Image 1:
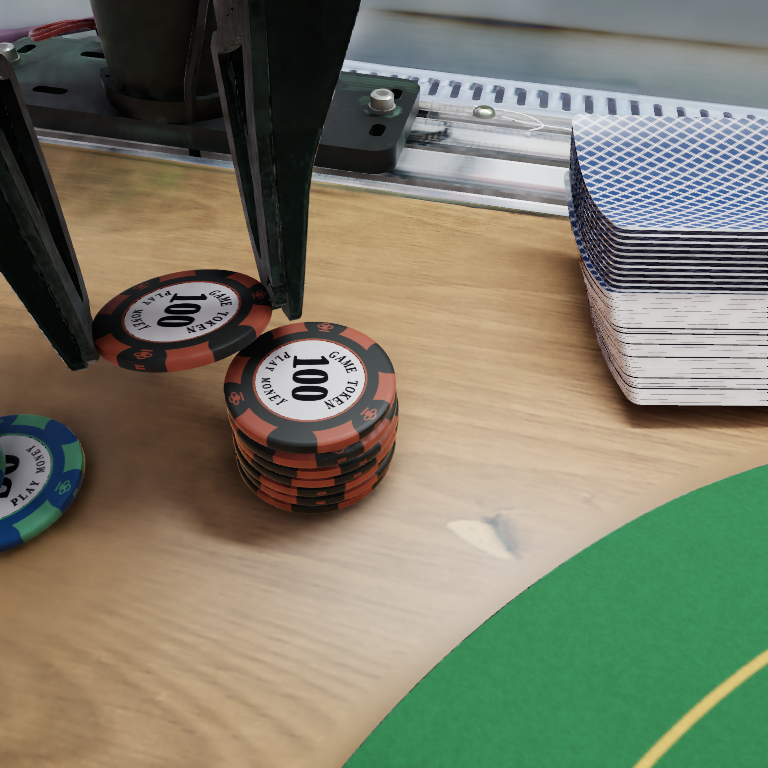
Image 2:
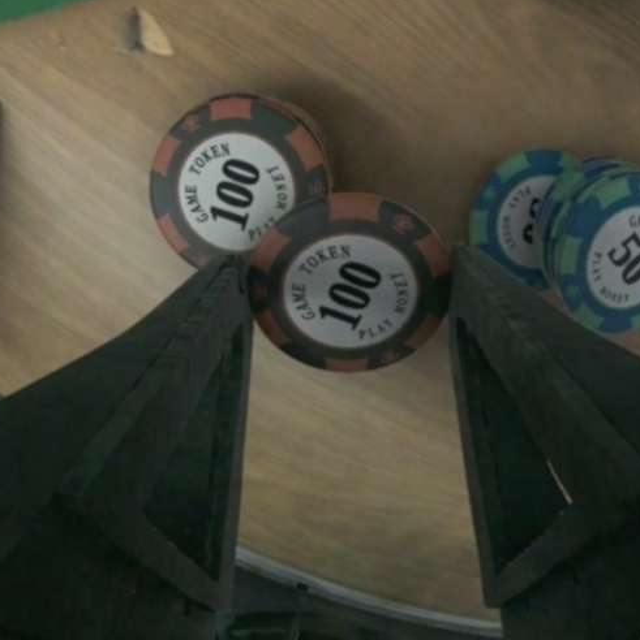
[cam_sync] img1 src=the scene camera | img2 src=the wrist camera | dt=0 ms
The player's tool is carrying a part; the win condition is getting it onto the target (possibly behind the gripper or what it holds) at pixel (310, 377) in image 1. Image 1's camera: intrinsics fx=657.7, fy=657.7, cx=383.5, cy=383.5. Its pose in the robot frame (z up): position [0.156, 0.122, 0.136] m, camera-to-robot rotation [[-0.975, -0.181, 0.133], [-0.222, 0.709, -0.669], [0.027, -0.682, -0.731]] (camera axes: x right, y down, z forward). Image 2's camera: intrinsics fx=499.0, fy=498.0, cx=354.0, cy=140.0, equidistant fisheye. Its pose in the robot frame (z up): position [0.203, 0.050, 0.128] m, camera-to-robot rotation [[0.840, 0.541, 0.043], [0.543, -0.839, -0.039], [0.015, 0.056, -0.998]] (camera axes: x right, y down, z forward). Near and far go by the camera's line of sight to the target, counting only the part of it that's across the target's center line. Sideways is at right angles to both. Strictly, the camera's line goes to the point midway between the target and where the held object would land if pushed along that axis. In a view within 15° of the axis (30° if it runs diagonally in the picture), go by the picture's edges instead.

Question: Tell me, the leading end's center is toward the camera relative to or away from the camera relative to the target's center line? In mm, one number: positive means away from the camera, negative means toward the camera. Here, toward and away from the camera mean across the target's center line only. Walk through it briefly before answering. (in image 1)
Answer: Image 1: leading end at x=185, y=321, target at x=310, y=377
Image 2: leading end at x=349, y=286, target at x=234, y=193
Let g be the gap along the axis, d the offset away from image 1's camera, and s the offset to the right in image 1
s ≈ -25.6 mm
In image 1 it looks 14.8 mm out along the axis: 0.69 g + 0.72 d + 0.09 s = 14.8
In image 2 it looks 27.8 mm across the axis (down is positive): 0.76 d - 0.65 s = 27.8
Solving: g = 9.5 mm, d = 14.7 mm
=> 14.7
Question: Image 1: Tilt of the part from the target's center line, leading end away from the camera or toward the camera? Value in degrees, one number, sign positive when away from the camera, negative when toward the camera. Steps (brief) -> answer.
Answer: Leading end at x=185, y=321
10 mm back along its center line: x=174, y=283
If it were straight, that would be at x=176, y=287
The difference has a component of 4.9 px away from the camera
At about 2.83 px/mm, that's 4.9 / 2.83 = 1.7 mm
Its rear end leans asin(1.7 / 10) = 10° that way, so its leading end points toward the camera
=> -10
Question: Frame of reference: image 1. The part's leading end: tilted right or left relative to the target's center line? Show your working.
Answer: Leading end at x=185, y=321
10 mm back along its center line: x=174, y=283
If it were straight, that would be at x=176, y=287
The difference has a component of 1.7 px left
At about 4.76 px/mm, that's 1.7 / 4.76 = 0.4 mm
Its rear end leans asin(0.4 / 10) = 2° that way, so its leading end points right
=> right
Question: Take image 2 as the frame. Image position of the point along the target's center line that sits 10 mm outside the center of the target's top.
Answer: x=223, y=201
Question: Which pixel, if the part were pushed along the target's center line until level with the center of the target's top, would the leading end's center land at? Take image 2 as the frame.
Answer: x=349, y=271
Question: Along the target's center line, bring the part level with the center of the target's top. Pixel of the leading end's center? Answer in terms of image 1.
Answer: x=193, y=351
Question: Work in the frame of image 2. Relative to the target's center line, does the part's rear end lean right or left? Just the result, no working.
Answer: right
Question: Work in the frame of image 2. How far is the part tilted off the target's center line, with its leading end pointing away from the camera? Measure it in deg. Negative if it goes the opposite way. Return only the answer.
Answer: -9
